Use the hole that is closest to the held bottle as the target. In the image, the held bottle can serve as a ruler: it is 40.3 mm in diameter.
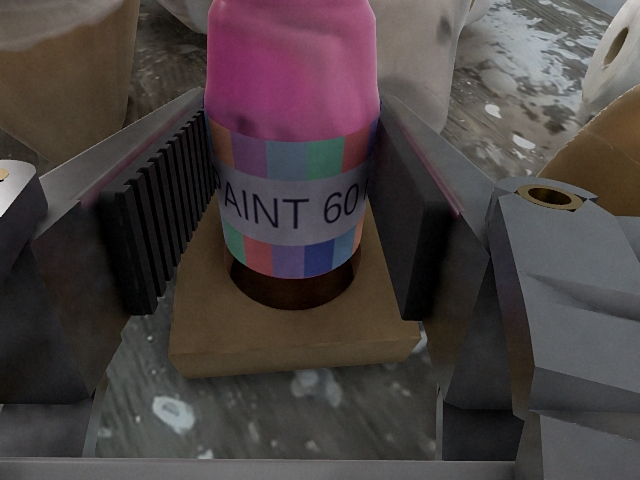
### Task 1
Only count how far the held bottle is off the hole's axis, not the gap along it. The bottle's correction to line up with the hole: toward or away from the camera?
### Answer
Toward
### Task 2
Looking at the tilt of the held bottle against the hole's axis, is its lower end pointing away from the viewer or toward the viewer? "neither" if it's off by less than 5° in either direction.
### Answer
toward
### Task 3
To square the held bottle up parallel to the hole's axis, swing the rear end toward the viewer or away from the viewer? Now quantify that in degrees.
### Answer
12.2° toward
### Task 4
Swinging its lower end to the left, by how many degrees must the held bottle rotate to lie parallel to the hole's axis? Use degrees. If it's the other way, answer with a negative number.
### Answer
1.2
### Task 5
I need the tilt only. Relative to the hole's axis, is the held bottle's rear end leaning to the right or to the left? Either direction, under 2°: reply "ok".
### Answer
ok
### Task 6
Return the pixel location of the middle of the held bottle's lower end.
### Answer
(293, 231)
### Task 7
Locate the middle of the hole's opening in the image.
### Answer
(293, 247)
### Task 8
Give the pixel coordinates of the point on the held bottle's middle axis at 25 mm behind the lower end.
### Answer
(293, 159)
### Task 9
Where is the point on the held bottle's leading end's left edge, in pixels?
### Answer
(227, 230)
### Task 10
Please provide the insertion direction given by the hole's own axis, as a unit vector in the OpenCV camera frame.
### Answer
[-0.07, 0.56, 0.82]
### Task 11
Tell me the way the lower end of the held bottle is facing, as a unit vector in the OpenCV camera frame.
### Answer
[-0.04, 0.73, 0.69]
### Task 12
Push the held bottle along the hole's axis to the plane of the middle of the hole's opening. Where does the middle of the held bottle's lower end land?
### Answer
(293, 240)
